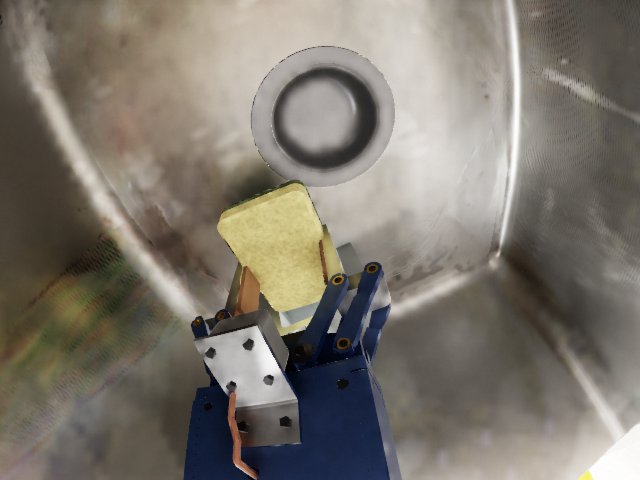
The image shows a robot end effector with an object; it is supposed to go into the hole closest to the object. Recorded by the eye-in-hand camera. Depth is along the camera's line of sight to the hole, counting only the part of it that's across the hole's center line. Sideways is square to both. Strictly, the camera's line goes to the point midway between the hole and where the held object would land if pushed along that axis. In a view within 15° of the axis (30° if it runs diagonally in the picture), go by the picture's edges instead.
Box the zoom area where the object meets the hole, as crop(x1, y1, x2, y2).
crop(200, 150, 390, 340)
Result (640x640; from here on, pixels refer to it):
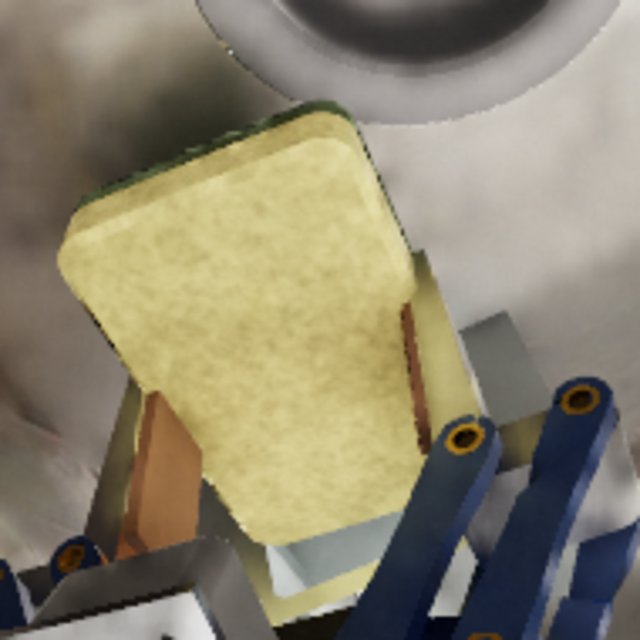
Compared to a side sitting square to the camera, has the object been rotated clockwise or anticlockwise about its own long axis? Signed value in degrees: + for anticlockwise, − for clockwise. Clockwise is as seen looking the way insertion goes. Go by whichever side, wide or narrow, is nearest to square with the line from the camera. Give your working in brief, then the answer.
Across its leading end, its midline runs from [269, 522] to [484, 455]
Square to the camera, that would run from [274, 548] to [473, 432]
So it's rolled about 18° clockwise
Final answer: -18
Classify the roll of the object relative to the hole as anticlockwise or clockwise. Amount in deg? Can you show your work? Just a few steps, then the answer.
Across its leading end, its midline runs from [269, 522] to [484, 455]
Matched to the hole, that would run from [270, 534] to [481, 445]
So it's rolled about 8° clockwise
Final answer: 8 deg clockwise
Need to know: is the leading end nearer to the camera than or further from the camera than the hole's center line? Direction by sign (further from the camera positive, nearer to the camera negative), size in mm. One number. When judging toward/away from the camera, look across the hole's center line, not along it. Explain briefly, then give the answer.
Leading end at [374, 490], hole at [387, 515]
Gap along the axis ≈ 3.3 mm
Pushed straight in, it lands at [379, 498]
Its miss has a component of 18.9 px further from the camera
Scale that way ≈ 3.06 px/mm
Offset = 18.9 / 3.06 = 6.2 mm
Final answer: 6.2
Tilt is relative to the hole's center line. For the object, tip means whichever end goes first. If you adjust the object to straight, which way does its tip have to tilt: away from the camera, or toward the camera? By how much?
Away from the camera, 4 degrees
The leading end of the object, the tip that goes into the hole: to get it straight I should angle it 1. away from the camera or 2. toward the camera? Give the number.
1
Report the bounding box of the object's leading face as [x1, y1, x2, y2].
[269, 427, 491, 553]
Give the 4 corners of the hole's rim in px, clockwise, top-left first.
[263, 529], [494, 430], [524, 497], [276, 601]
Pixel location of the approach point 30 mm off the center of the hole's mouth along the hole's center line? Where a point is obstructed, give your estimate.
[340, 440]
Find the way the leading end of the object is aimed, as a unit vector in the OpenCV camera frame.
[0.34, 0.74, 0.57]
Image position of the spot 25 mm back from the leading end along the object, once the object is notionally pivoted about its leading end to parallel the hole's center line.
[335, 427]
